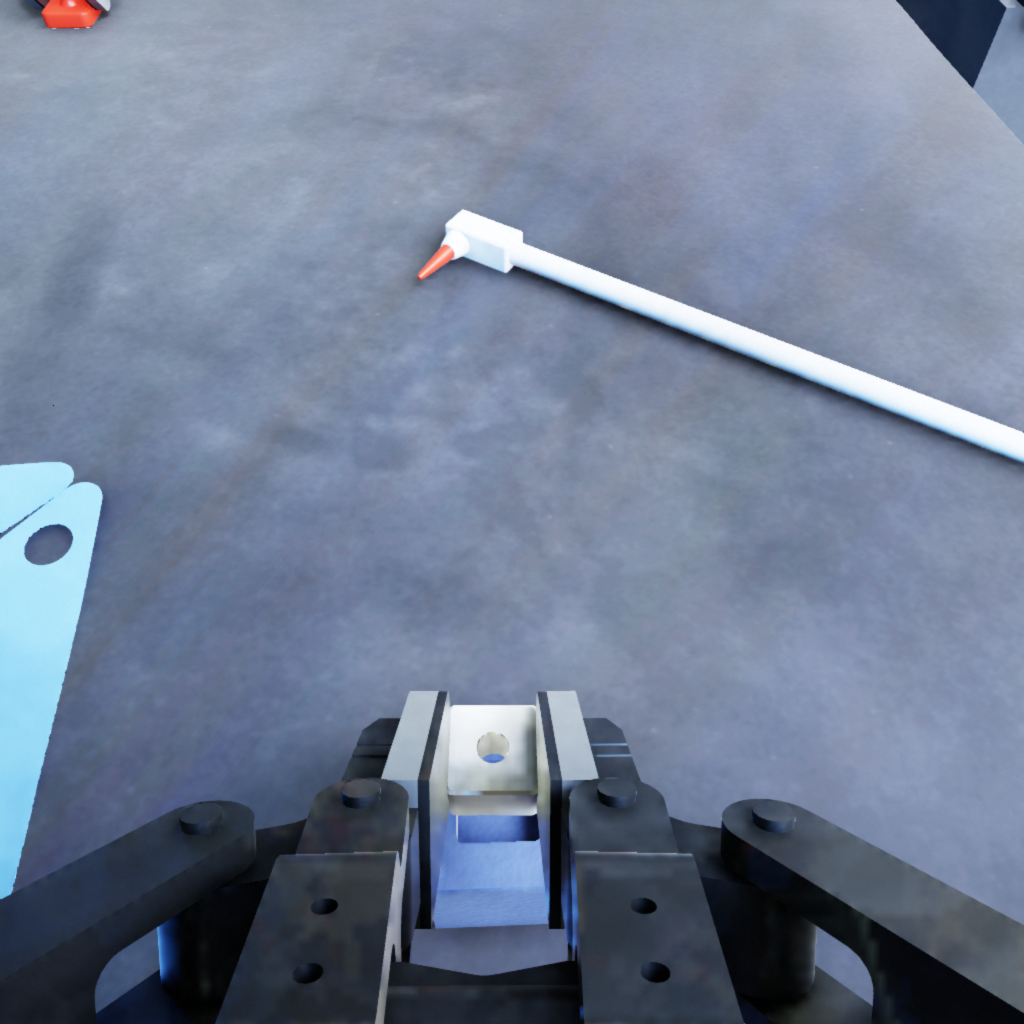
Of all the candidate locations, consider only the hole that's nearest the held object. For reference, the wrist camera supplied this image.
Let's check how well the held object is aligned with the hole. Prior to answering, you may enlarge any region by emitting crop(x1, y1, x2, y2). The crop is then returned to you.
crop(340, 660, 610, 930)
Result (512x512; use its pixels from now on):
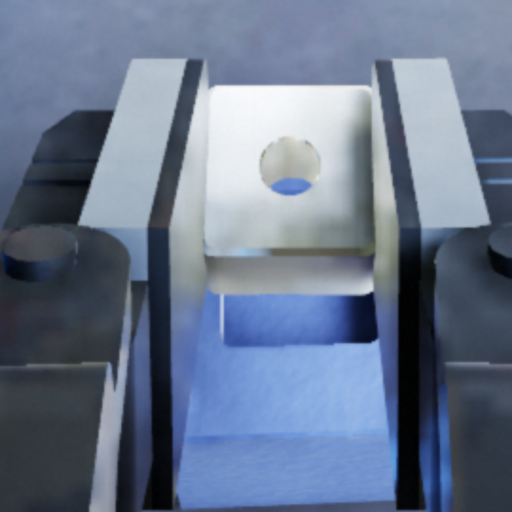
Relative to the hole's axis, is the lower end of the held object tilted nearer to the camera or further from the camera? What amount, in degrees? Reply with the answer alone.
1 degree further
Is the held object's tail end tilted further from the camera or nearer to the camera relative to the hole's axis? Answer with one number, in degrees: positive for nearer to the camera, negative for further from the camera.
+1
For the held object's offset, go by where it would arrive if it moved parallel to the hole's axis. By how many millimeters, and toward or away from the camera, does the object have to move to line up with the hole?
2.9 mm away from the camera.
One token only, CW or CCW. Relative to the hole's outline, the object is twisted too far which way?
CW
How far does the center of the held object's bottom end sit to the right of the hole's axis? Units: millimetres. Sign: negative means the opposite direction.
-0.5
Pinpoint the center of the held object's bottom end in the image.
[292, 212]
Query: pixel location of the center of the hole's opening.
[299, 265]
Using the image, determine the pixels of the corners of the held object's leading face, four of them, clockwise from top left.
[212, 132], [374, 132], [377, 296], [204, 296]
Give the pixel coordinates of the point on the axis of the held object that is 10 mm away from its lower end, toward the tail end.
[290, 173]
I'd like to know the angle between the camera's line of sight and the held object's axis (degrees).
20
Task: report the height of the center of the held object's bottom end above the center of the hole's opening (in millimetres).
23.2
